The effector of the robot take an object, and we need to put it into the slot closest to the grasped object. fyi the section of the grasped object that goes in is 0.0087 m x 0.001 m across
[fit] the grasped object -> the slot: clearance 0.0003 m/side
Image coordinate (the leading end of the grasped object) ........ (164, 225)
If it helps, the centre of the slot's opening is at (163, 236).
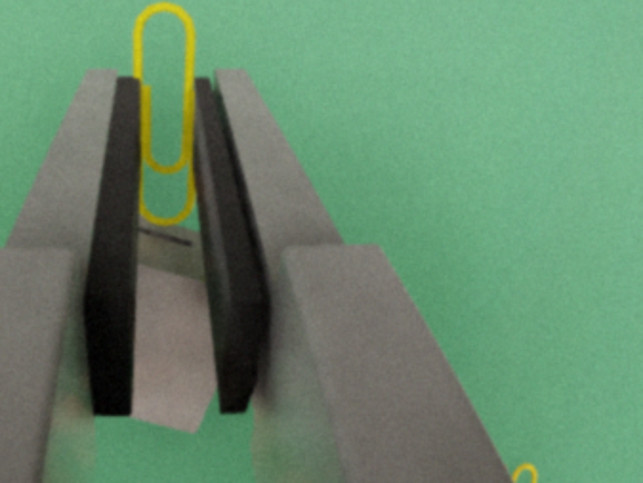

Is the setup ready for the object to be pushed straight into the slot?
Not yet. Tilt the object's tail end 13.4° to the right and 8.4° away from the viewer, pivoting on its leading end. Twist it 4.5° clockwise, as seen from its tail end. Shift the object 0.05 cm toward the viewer. Then push it straight in.

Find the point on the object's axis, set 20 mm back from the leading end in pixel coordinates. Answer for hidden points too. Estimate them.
(166, 97)

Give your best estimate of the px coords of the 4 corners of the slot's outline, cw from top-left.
(133, 225), (194, 242), (194, 248), (132, 230)

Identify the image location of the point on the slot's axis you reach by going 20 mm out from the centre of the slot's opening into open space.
(203, 109)

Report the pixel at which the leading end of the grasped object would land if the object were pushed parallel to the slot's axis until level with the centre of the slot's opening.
(161, 234)
